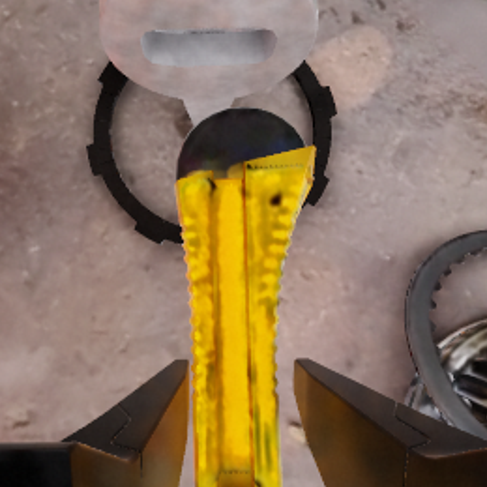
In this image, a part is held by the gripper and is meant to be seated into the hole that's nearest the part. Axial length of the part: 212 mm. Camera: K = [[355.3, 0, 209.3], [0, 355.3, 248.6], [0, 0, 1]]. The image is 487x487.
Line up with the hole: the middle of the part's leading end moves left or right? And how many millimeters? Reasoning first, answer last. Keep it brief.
Leading end at (241, 111), hole at (208, 48)
Gap along the axis ≈ 20.8 mm
Pushed straight in, it lands at (239, 51)
Its miss has a component of 30.6 px right
Scale that way ≈ 3.05 px/mm
Offset = 30.6 / 3.05 = 10.0 mm
Final answer: left, 10.0 mm
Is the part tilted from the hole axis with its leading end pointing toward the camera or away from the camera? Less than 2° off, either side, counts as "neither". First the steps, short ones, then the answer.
If it were straight, the part would be seen about 64° from end-on
It's seen about 60° from end-on
Its rear end leans 64 - 60 = 4° toward the camera, so its leading end points away from the camera
Final answer: away
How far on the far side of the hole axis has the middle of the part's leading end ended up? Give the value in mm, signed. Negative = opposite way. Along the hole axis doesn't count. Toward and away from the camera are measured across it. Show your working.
Leading end at (241, 111), hole at (208, 48)
Gap along the axis ≈ 20.8 mm
Pushed straight in, it lands at (239, 51)
Its miss has a component of 4.0 px away from the camera
Scale that way ≈ 1.97 px/mm
Offset = 4.0 / 1.97 = 2.0 mm
Final answer: +2.0
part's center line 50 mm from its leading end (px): (245, 264)
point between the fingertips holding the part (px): (235, 376)
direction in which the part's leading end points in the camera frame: [-0.01, -0.99, 0.16]
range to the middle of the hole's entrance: 13.3 cm
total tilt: 4°
